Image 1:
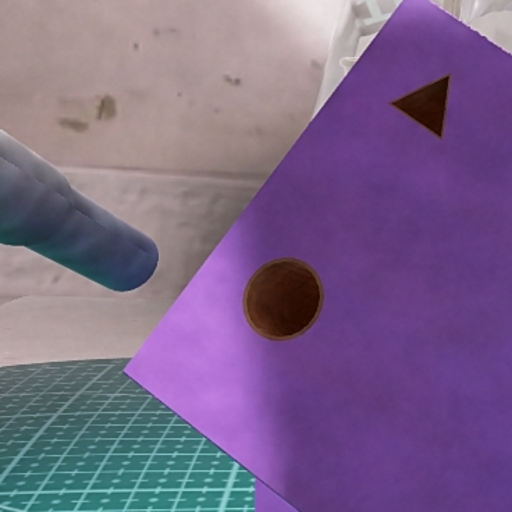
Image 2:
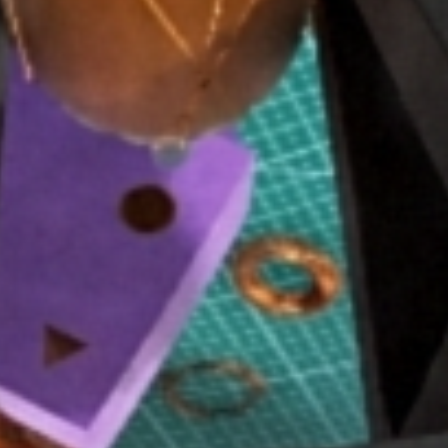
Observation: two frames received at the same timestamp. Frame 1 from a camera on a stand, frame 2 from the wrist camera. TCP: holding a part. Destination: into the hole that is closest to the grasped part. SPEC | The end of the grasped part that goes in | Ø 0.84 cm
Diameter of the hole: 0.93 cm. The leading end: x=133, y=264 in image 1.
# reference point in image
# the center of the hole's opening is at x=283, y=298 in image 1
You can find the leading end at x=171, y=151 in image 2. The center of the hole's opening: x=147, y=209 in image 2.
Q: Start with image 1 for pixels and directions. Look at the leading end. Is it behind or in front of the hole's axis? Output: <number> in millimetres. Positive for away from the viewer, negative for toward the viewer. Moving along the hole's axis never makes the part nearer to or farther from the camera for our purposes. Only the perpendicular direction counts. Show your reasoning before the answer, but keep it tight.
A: Image 1: leading end at x=133, y=264, hole at x=283, y=298
Image 2: leading end at x=171, y=151, hole at x=147, y=209
Let g be the gap along the axis, d the offset away from image 1's camera, and s the offset downward in image 1
s ≈ 1.4 mm
In image 1 it looks 14.6 mm out along the axis: 0.47 g + 0.88 d - 0.01 s = 14.6
In image 2 it looks 4.1 mm across the axis (right is positive): 0.97 d + 0.23 s = 4.1
Solving: g = 23.8 mm, d = 3.9 mm
Answer: +3.9
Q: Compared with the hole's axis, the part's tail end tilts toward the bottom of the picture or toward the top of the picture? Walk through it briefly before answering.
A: Leading end at x=133, y=264
10 mm back along its center line: x=73, y=230
If it were straight, that would be at x=68, y=244
The difference has a component of 15.1 px toward the top of the picture
At about 10.89 px/mm, that's 15.1 / 10.89 = 1.4 mm
Its tail end leans asin(1.4 / 10) = 8° that way, so its leading end points toward the bottom of the picture
Answer: Up
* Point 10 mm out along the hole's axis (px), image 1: x=241, y=285
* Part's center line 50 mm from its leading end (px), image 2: x=163, y=36
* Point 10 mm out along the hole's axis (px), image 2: x=146, y=188
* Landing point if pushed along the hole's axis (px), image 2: x=171, y=205
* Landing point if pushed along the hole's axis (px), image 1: x=250, y=300
